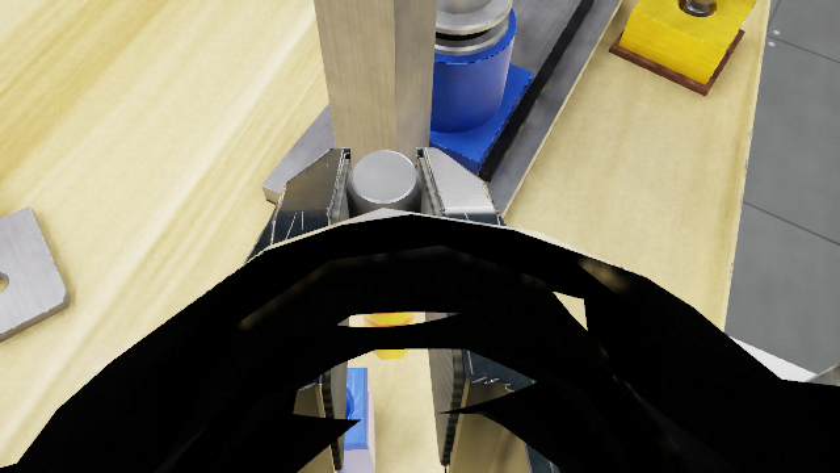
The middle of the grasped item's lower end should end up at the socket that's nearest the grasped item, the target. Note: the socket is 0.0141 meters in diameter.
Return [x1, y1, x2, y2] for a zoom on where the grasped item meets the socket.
[200, 163, 510, 473]
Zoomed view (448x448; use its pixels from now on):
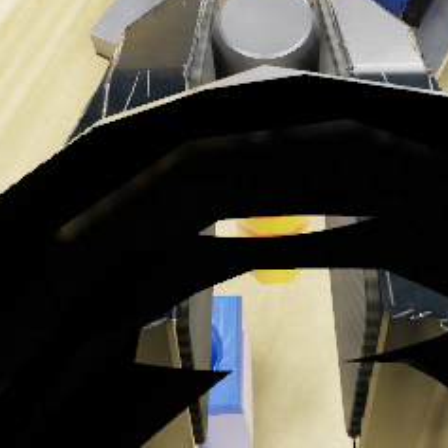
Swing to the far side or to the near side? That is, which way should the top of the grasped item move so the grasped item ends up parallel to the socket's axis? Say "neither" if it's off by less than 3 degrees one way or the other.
neither
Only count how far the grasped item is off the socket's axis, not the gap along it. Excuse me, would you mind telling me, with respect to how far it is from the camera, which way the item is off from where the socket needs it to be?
Too far from the camera
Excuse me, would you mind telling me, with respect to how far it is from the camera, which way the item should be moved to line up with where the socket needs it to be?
Nearer the camera
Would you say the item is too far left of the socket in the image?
No
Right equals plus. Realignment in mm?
-20.3 mm
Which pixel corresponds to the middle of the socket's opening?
(182, 351)
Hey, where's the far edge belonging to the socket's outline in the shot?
(175, 315)
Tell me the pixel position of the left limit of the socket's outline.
(145, 361)
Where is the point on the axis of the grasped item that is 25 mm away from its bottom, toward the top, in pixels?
(272, 187)
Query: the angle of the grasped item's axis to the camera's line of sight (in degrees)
21.8
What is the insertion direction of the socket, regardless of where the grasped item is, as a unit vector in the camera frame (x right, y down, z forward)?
[-0.02, 0.51, 0.86]
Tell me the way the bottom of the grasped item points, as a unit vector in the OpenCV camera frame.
[-0.03, 0.52, 0.85]
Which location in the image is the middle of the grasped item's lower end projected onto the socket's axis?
(159, 295)
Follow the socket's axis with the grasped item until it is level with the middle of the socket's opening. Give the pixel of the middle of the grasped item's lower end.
(278, 314)
